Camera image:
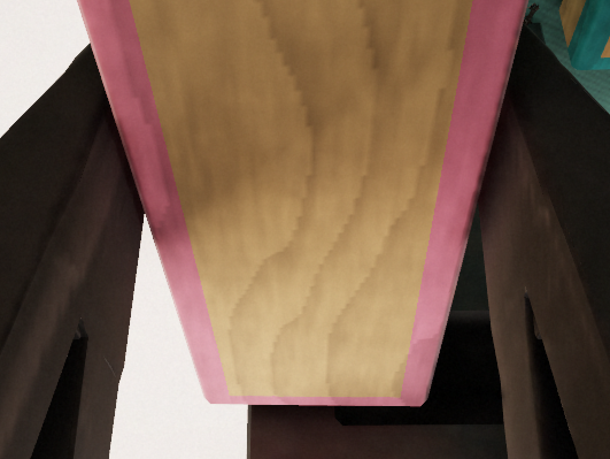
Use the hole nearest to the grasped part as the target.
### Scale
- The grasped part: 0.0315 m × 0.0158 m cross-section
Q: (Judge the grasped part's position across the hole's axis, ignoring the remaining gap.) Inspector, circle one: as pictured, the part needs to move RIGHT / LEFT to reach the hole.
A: Right
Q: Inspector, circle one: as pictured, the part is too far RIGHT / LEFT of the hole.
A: Left
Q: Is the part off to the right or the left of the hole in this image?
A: The left
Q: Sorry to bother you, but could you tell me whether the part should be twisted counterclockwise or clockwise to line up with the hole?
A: Counterclockwise
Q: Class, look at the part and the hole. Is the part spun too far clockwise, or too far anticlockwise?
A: clockwise
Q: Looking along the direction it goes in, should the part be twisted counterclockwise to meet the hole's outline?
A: Yes.
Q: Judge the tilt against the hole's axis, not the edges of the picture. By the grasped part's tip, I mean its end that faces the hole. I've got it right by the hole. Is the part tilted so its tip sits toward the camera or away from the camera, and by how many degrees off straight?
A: Tip toward the camera, 3°
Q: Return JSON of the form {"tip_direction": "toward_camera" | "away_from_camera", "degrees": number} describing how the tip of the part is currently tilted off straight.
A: {"tip_direction": "toward_camera", "degrees": 3}
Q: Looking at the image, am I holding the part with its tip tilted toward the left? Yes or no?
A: No
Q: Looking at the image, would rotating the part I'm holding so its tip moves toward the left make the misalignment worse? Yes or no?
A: No
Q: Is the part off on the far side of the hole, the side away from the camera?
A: No
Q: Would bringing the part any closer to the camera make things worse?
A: Yes
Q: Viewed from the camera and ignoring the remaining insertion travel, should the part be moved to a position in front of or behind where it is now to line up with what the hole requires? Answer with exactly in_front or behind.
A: behind
